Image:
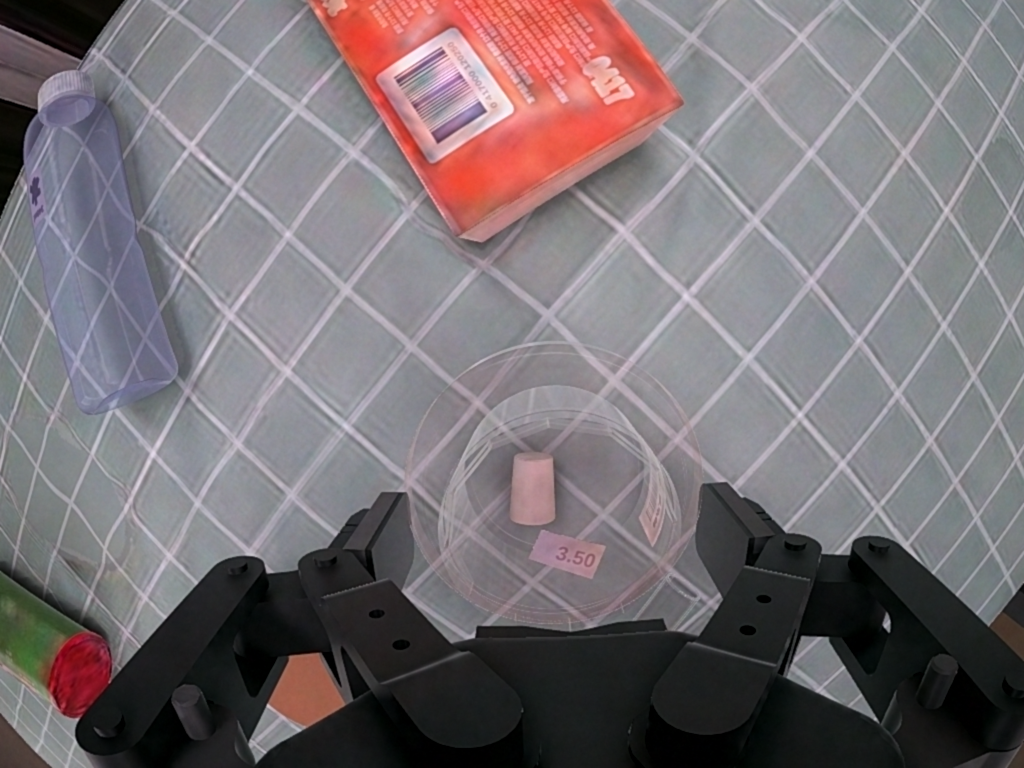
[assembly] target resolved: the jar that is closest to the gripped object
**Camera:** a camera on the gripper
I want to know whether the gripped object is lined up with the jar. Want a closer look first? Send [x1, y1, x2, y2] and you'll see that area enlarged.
[210, 180, 790, 760]
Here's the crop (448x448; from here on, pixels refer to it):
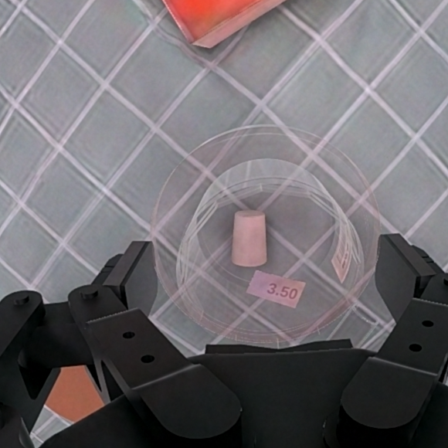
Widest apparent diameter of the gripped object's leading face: 219 px
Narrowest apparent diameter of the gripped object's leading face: 204 px
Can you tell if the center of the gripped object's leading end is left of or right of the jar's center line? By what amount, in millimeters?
Left, 0.4 mm
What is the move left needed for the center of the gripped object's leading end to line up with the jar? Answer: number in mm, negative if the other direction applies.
-0.4
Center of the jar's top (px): [270, 276]
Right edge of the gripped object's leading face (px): [373, 222]
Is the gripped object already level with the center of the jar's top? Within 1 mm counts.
No
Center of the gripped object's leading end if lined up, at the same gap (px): [272, 288]
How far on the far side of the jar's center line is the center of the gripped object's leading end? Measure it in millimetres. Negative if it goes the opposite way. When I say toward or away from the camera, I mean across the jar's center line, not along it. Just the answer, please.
-21.9
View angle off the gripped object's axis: 21 degrees
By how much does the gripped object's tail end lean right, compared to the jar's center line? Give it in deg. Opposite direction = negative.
0
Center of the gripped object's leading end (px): [265, 236]
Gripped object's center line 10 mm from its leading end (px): [266, 246]
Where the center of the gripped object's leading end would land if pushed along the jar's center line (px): [264, 227]
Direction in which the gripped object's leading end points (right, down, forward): [0.04, -0.16, 0.99]
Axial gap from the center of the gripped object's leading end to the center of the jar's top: 10.4 mm
